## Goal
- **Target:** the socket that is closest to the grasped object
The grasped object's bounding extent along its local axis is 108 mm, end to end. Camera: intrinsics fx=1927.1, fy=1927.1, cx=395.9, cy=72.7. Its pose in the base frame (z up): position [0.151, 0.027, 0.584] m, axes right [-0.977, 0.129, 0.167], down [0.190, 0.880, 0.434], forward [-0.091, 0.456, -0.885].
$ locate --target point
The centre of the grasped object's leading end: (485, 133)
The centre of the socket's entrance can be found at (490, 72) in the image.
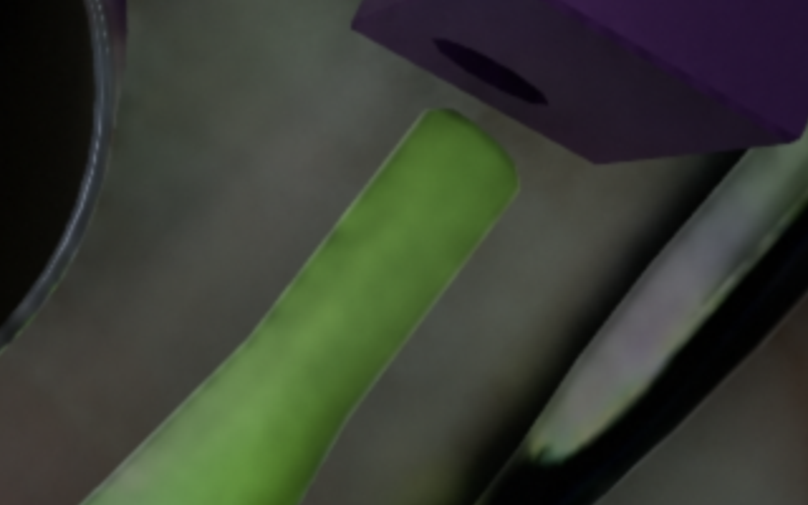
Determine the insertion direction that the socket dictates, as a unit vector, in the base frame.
[-0.61, -0.62, -0.49]
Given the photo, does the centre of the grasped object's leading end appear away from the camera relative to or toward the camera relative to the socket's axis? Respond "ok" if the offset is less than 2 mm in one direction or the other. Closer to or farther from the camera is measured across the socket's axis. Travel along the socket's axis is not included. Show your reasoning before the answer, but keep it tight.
Leading end at (485, 133), socket at (490, 72)
Gap along the axis ≈ 3.8 mm
Pushed straight in, it lands at (503, 96)
Its miss has a component of 16.3 px away from the camera
Scale that way ≈ 2.52 px/mm
Offset = 16.3 / 2.52 = 6.5 mm
So: away
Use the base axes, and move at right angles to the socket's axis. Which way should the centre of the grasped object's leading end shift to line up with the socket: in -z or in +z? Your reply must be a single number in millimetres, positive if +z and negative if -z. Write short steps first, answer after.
Move right ≈ -2.0 mm, along [-0.79, 0.47, 0.38]
Move away from the camera ≈ -6.5 mm, along [0.00, 0.62, -0.78]
z: -2.0 × 0.38 + -6.5 × -0.78 = 4.3 mm
So: 4.3
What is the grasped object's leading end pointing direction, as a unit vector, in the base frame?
[-0.76, -0.50, -0.42]
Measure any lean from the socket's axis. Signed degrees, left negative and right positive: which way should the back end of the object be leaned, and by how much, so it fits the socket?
+12°
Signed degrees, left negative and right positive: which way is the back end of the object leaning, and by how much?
-12°
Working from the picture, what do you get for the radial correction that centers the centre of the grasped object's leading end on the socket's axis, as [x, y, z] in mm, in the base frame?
[1.6, -5.0, 4.3]
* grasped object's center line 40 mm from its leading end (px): (212, 490)
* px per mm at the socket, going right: 11.3
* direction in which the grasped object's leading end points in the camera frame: [0.60, -0.77, 0.21]
